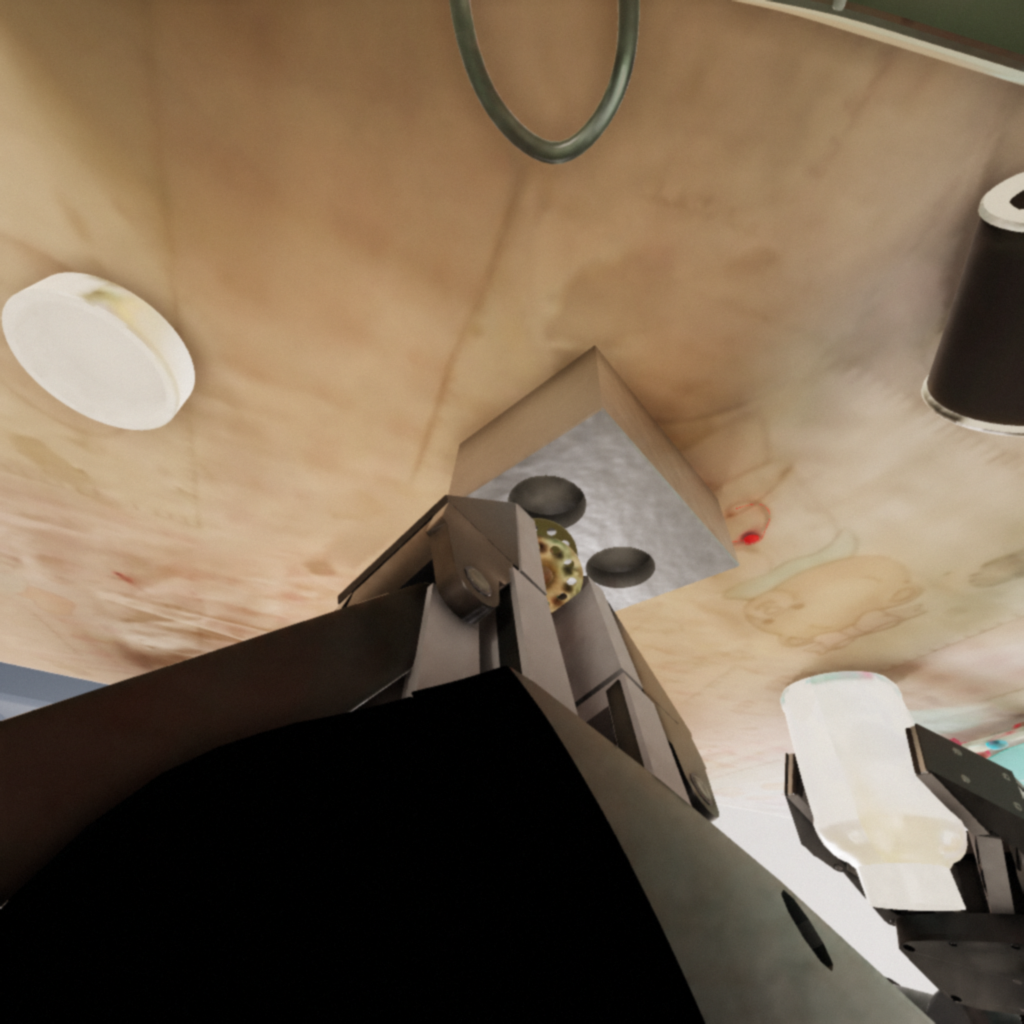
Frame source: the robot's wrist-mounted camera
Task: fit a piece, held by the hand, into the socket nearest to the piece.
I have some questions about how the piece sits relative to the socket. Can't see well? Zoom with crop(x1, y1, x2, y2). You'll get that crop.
crop(410, 420, 610, 620)
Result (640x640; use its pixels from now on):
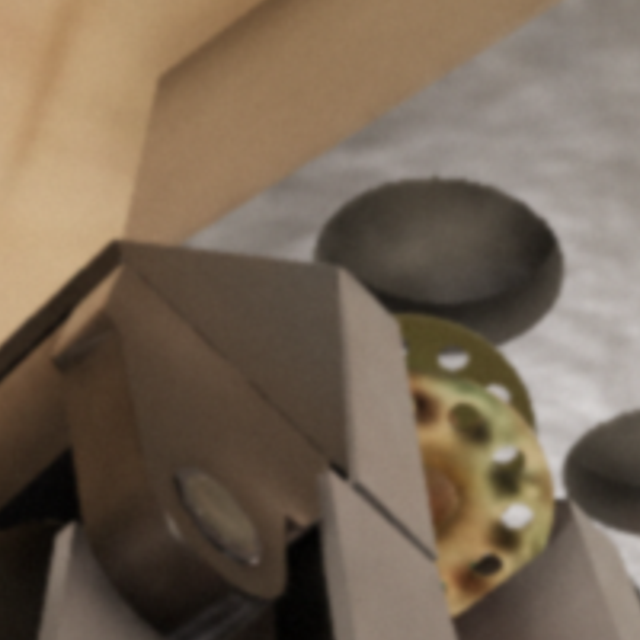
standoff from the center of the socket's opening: 18 mm
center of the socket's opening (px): [437, 271]
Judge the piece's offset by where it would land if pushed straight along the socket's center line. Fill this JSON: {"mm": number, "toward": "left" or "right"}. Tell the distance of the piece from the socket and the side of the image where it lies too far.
{"mm": 2, "toward": "left"}
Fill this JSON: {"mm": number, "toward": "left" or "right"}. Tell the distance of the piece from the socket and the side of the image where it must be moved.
{"mm": 2, "toward": "right"}
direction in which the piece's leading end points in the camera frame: [0.05, -0.36, 0.93]
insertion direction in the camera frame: [0.07, -0.73, 0.68]
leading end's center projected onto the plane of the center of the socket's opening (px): [414, 270]
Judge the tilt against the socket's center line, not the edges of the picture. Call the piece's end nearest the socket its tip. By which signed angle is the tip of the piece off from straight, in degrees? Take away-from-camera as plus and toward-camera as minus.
+25°
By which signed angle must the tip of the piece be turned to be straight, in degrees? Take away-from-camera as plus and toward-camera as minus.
-25°
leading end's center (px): [409, 432]
